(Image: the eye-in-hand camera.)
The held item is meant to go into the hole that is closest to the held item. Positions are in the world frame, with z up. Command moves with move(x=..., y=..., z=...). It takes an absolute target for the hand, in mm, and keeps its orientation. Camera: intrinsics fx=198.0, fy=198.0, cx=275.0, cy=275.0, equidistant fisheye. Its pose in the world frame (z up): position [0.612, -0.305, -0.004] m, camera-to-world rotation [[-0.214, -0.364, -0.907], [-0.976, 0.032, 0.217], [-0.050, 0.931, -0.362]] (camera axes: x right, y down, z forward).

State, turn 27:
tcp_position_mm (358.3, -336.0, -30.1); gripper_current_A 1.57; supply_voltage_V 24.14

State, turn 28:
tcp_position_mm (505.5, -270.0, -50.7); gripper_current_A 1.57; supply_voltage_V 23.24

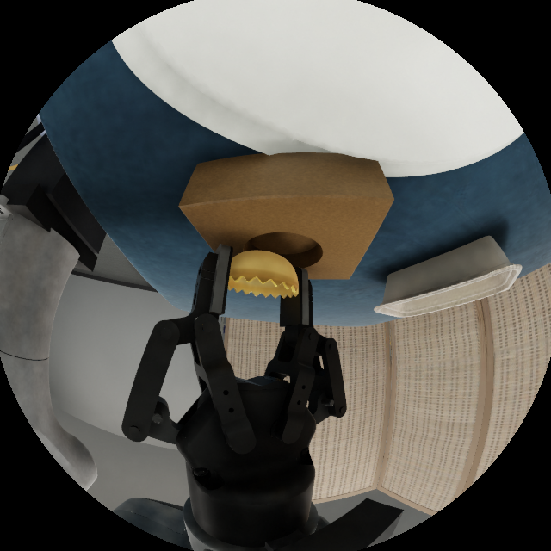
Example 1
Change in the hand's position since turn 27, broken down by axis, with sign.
(147.2, 66.0, -20.6)
